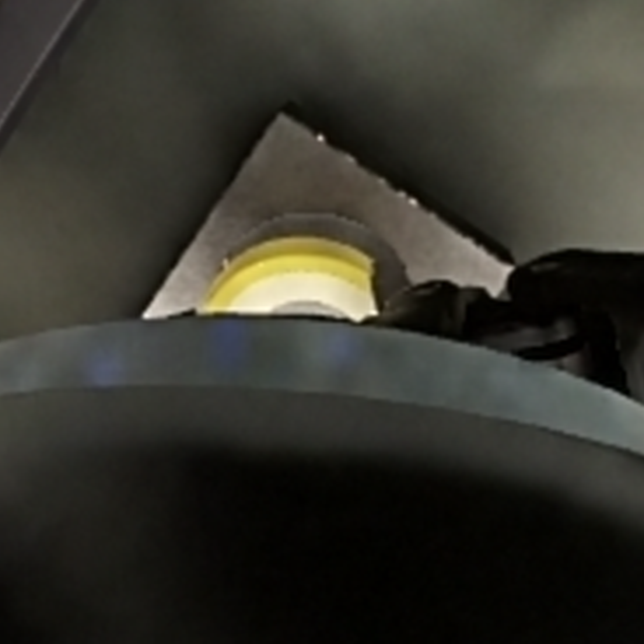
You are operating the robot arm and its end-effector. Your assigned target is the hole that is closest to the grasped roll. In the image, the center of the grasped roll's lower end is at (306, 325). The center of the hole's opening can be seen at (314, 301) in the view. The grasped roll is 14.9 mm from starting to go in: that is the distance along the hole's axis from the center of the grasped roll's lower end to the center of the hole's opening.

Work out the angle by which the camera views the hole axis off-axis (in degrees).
20°
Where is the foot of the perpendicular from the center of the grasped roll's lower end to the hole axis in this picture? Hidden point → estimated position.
(307, 324)
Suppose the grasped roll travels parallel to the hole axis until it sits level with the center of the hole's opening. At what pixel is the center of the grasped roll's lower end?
(313, 302)
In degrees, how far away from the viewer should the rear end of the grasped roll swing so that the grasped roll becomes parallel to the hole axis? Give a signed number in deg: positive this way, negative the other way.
2
